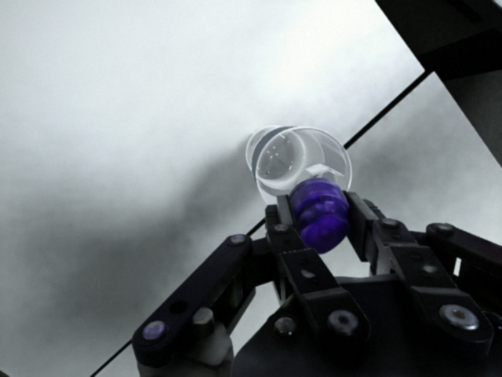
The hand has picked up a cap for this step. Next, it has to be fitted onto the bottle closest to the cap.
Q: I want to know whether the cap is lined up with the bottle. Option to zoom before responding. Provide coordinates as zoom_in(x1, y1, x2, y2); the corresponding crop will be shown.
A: zoom_in(240, 140, 370, 270)
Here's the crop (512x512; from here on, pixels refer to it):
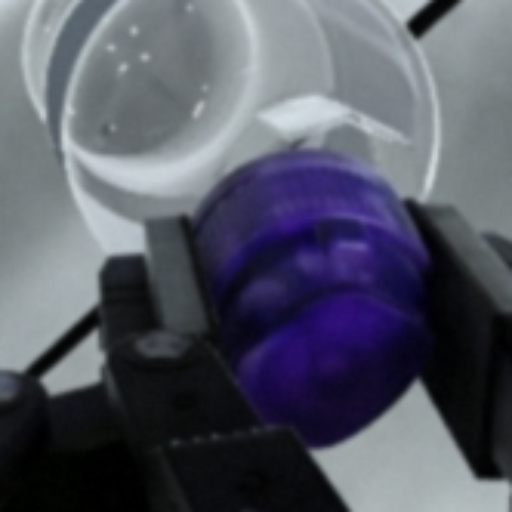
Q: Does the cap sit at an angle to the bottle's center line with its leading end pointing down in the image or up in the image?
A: Up
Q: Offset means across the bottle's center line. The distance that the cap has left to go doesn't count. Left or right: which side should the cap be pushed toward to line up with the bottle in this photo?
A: right
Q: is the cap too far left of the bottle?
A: yes
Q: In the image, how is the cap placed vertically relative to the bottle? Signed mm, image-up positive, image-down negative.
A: -4.9 mm
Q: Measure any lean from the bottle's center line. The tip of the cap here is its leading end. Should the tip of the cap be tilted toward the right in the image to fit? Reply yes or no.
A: no
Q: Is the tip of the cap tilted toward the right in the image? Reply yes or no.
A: yes
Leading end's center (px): [294, 247]
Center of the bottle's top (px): [341, 201]
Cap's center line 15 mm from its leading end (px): [315, 308]
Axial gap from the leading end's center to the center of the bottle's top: 7.0 mm
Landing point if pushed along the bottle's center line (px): [281, 235]
